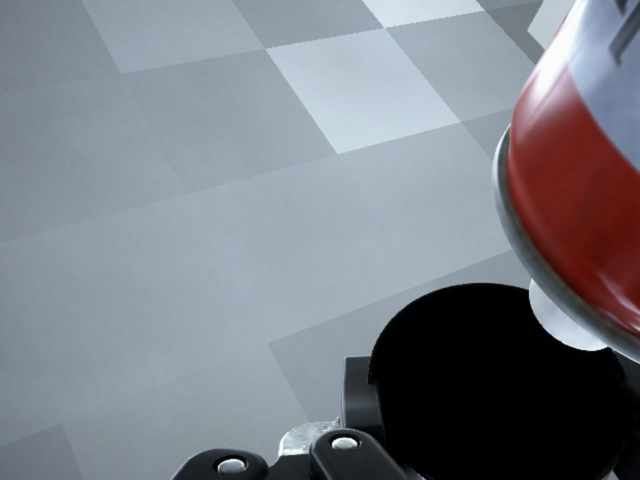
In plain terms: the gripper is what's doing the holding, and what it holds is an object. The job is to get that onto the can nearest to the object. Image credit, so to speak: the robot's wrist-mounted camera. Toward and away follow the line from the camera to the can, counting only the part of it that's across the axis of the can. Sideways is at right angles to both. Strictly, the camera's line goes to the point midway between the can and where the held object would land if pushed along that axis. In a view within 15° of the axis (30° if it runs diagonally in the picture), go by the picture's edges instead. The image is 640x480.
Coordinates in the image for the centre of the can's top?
(573, 308)
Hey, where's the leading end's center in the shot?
(496, 381)
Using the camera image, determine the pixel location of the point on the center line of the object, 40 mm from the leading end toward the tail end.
(475, 470)
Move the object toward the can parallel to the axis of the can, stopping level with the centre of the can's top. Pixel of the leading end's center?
(574, 301)
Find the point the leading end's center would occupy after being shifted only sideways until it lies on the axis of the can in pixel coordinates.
(495, 387)
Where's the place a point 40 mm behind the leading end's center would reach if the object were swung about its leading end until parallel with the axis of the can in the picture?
(428, 450)
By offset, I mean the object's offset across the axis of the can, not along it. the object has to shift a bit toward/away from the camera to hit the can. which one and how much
toward, 1.4 mm
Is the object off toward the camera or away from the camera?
away from the camera
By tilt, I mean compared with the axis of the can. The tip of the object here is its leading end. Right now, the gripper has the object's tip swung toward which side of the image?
Left
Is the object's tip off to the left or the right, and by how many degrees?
The left, 15.7°
